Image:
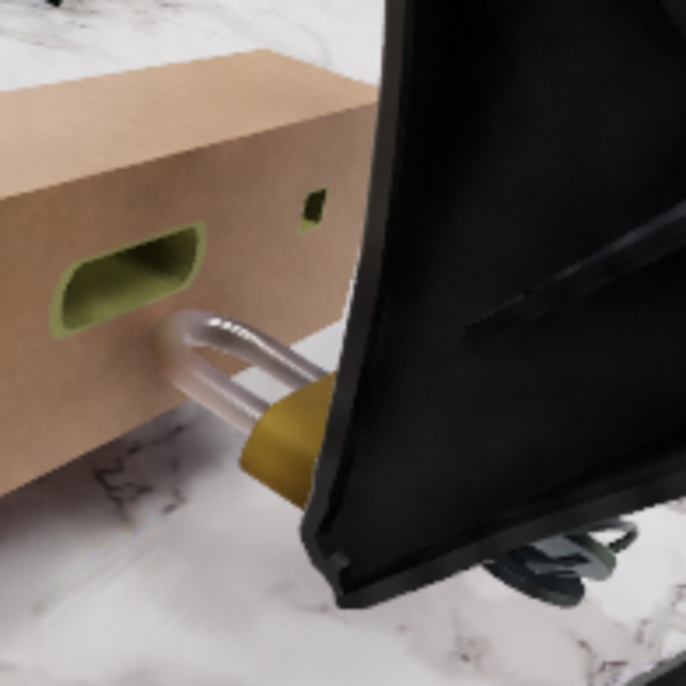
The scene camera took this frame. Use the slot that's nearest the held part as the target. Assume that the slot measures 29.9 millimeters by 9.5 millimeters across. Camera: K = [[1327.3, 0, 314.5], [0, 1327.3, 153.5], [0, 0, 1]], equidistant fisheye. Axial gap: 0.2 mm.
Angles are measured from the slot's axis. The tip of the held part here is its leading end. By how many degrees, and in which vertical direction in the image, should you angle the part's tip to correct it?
7° down
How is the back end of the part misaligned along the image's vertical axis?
Tilted down
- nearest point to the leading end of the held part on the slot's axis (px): [134, 277]
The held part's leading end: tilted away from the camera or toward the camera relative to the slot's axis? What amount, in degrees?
toward, 8 degrees
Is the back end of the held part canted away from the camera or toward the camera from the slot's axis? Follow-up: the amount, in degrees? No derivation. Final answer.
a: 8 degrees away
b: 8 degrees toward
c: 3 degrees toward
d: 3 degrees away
a
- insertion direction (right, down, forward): [-0.84, -0.33, 0.43]
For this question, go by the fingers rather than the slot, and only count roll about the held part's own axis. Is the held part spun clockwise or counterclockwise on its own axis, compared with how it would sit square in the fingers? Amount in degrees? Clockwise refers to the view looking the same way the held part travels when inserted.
clockwise, 9 degrees
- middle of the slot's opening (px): [133, 276]
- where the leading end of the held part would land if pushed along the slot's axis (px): [161, 319]
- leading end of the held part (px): [163, 319]
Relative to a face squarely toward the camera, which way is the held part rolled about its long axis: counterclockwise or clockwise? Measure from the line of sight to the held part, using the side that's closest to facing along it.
counterclockwise
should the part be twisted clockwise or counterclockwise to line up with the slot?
counterclockwise
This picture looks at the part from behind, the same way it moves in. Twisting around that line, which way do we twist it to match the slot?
Counterclockwise.
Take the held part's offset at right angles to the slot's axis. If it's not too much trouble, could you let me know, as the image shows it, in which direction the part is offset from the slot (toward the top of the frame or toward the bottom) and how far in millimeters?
Toward the bottom of the frame, 3.6 mm
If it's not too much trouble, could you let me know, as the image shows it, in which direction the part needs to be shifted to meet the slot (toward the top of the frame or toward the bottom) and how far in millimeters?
Toward the top of the frame, 3.6 mm
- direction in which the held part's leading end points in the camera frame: [-0.82, -0.47, 0.33]
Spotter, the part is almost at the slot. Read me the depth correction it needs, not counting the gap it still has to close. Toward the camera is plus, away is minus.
+12.2 mm
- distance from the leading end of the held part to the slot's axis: 12.7 mm
